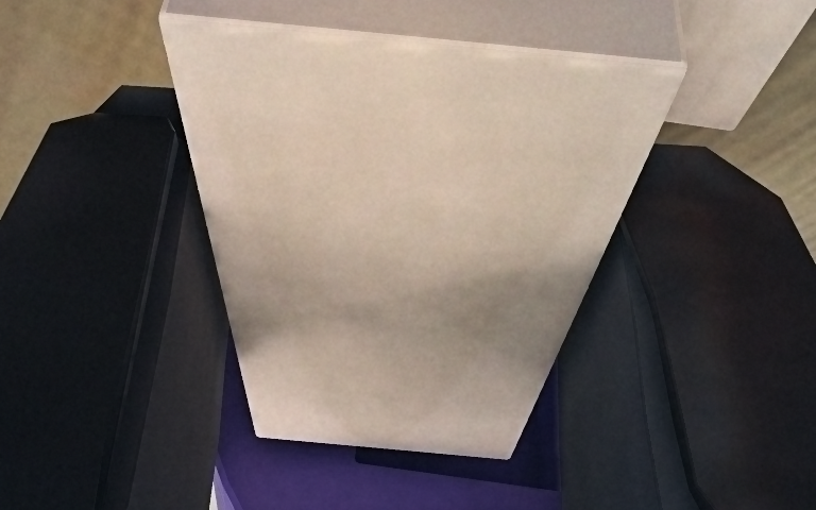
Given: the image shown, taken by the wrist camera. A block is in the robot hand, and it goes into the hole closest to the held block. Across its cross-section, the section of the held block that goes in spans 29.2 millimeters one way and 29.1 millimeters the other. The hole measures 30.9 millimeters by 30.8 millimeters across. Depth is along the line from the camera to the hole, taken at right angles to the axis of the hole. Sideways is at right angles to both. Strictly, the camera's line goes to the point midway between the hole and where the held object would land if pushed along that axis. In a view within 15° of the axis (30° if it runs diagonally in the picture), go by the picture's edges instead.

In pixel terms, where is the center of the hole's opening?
(488,363)
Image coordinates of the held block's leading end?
(393,336)
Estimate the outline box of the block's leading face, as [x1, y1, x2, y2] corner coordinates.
[254, 228, 512, 461]
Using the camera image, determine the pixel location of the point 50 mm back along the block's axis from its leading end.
(423,25)
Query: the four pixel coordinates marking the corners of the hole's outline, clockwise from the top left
(382,245), (601,280), (608,498), (354,462)
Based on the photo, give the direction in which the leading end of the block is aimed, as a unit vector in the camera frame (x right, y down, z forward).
[-0.06, 0.54, 0.84]
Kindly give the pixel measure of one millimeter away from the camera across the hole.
6.9
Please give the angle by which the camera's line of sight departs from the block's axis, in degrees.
28 deg
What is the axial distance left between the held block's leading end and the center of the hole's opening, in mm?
4 mm
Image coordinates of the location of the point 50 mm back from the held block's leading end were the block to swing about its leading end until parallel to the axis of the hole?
(478,33)
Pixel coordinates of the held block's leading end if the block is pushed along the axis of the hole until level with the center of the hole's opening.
(388,352)
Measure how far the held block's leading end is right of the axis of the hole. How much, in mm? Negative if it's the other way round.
-12
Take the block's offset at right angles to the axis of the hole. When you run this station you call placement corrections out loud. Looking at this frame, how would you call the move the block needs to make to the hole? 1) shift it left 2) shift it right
2
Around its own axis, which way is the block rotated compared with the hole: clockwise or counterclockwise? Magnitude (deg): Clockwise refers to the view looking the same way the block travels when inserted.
counterclockwise, 1 deg
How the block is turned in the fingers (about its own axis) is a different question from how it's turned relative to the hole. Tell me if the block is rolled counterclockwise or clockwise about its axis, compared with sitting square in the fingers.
clockwise
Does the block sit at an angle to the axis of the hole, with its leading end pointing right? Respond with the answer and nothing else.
yes
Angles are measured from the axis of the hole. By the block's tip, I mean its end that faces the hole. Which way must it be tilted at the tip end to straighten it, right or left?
left
